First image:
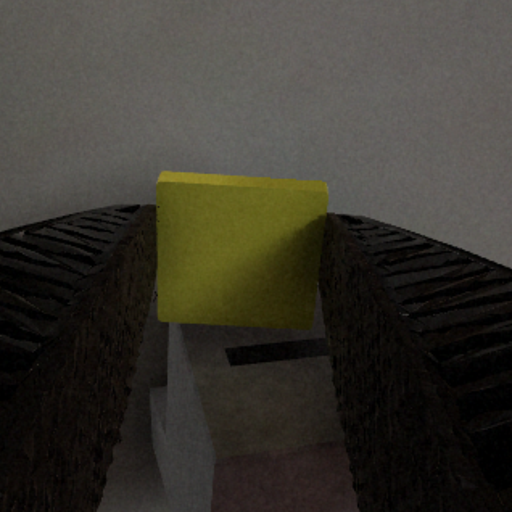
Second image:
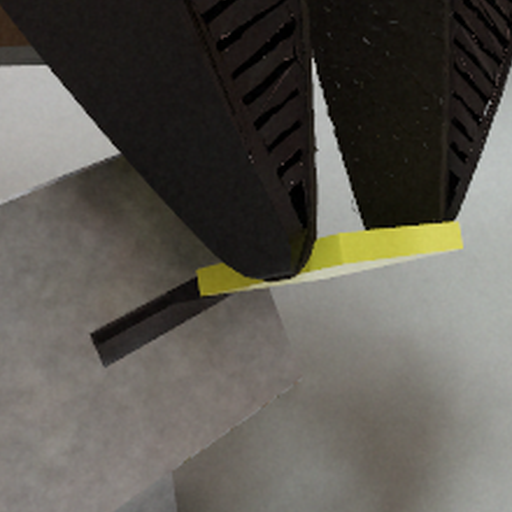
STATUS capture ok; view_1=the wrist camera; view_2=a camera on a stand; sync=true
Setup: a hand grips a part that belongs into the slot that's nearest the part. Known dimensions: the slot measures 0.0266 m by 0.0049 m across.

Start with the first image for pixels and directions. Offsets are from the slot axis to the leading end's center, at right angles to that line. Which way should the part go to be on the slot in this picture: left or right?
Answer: right
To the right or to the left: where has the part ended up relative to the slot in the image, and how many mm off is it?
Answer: To the left, 11.7 mm
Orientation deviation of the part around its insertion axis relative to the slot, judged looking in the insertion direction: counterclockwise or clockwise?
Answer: clockwise
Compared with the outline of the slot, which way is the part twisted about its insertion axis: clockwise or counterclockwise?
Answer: It's twisted clockwise.
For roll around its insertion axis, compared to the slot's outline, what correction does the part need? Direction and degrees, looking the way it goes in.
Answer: Counterclockwise 15.9°
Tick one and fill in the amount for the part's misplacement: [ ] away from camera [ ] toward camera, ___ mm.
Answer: Toward camera, 3.7 mm
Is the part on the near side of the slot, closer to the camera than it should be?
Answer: Yes
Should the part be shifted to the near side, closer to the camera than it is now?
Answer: No
